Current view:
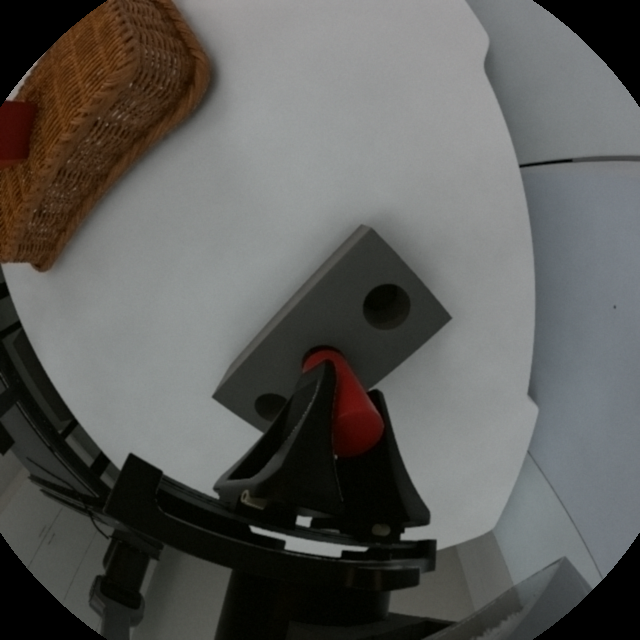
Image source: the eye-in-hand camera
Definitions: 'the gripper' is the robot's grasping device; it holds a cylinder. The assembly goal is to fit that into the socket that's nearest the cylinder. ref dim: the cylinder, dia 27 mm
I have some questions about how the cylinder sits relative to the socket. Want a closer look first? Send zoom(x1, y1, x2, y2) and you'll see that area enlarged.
zoom(230, 290, 410, 470)
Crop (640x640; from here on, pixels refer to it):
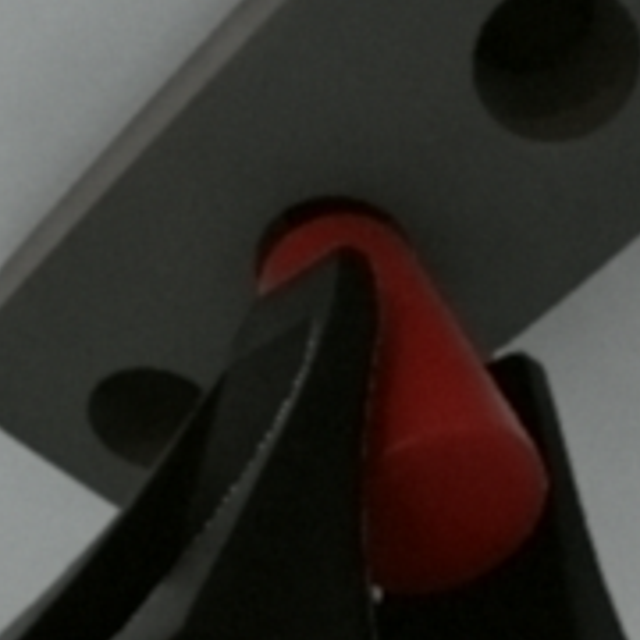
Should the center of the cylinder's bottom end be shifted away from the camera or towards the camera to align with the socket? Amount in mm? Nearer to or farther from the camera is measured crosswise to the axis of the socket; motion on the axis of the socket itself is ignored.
towards, 0.2 mm
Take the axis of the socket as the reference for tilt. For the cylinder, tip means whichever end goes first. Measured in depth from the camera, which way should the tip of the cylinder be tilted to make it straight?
Toward the camera
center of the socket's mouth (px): (334, 266)
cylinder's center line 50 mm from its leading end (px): (419, 468)
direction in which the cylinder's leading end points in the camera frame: [-0.19, -0.30, 0.94]
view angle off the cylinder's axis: 31°
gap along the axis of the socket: 5.5 mm
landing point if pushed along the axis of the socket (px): (337, 267)
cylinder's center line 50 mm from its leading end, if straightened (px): (329, 499)
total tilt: 14°
